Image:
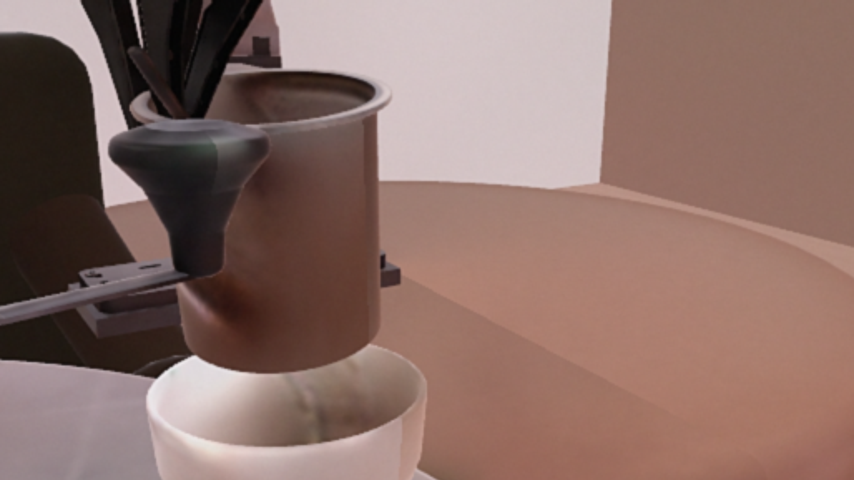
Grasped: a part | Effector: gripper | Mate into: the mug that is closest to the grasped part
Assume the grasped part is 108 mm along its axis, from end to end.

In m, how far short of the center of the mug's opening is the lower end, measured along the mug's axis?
0.0218 m
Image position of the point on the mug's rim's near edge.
(291, 445)
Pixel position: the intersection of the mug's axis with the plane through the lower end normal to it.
(286, 329)
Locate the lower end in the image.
(284, 325)
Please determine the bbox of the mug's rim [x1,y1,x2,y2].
[153, 338, 419, 445]
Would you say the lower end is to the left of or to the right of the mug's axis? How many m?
Left, 0.0008 m
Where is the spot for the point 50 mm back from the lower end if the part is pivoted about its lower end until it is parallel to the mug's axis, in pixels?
(278, 190)
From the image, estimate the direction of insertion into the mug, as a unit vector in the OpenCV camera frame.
[0.00, 0.95, 0.32]
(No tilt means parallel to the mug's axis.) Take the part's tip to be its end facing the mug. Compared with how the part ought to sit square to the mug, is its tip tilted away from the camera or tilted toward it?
Away from the camera
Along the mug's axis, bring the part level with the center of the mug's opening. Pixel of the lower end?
(286, 380)
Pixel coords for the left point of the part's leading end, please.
(184, 333)
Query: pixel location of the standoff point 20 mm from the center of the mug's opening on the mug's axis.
(286, 334)
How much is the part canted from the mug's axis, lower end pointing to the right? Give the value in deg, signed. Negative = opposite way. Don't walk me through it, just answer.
2
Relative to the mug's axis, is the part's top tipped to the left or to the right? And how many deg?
Left, 2°
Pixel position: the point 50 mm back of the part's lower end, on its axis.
(272, 195)
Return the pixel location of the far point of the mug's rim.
(286, 338)
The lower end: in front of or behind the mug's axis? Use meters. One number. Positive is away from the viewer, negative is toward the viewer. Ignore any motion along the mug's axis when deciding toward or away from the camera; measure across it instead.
0.0042
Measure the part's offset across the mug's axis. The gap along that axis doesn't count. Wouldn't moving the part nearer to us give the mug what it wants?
Yes
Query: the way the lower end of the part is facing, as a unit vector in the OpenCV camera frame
[0.02, 0.90, 0.43]
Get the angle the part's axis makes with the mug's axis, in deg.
7°
